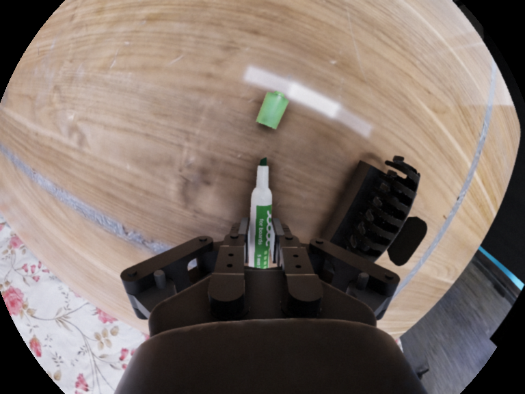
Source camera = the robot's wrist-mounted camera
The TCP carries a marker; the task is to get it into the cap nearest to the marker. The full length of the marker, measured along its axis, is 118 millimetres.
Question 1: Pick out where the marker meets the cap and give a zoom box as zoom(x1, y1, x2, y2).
zoom(210, 90, 330, 210)
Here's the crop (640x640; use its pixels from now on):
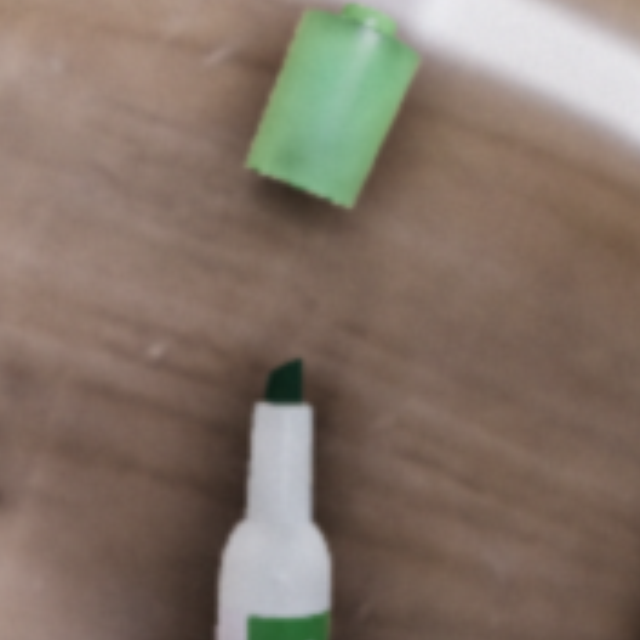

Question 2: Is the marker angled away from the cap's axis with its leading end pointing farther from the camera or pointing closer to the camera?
farther

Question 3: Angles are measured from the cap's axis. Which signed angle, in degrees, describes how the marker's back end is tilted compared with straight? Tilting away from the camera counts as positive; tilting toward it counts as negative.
-8°

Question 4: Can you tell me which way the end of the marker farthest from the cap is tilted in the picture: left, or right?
Right

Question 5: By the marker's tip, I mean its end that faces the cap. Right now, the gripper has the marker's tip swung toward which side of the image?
Left
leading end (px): (291, 357)
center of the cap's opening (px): (298, 187)
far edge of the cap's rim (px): (298, 187)
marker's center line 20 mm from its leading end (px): (284, 499)
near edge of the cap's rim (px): (297, 186)
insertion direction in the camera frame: [0.38, -0.86, -0.33]
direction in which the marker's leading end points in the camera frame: [0.04, -0.97, -0.23]
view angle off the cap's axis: 89°

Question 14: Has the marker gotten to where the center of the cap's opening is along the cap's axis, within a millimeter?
no
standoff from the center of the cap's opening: 22.3 mm
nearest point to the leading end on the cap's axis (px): (237, 336)
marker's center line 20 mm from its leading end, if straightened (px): (238, 485)
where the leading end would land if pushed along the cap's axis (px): (353, 209)
